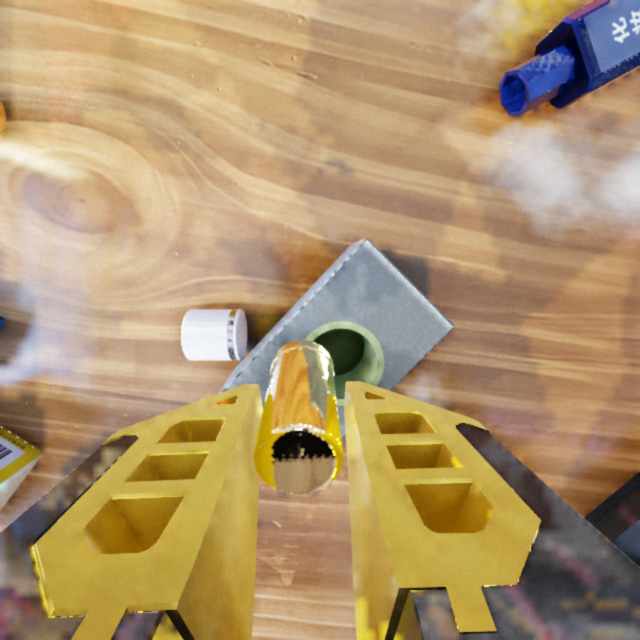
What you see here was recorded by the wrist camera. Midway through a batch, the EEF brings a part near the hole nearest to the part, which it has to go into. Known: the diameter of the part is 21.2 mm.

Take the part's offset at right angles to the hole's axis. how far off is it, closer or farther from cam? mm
closer, 2.5 mm

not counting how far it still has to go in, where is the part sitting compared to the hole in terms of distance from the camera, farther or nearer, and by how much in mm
nearer, 2.5 mm

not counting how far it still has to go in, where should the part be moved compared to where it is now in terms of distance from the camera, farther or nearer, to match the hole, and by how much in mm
farther, 2.5 mm

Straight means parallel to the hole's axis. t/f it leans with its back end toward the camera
false

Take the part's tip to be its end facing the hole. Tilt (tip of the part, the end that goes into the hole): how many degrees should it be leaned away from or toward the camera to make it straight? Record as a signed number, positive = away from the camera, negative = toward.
13°

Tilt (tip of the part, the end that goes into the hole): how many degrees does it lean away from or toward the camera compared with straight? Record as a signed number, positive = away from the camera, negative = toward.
-13°

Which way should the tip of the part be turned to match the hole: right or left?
Left

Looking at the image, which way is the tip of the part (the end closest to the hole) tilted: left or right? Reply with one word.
right

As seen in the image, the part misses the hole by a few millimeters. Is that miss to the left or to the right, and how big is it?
To the left, 13.3 mm

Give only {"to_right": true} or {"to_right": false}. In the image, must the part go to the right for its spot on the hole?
{"to_right": true}
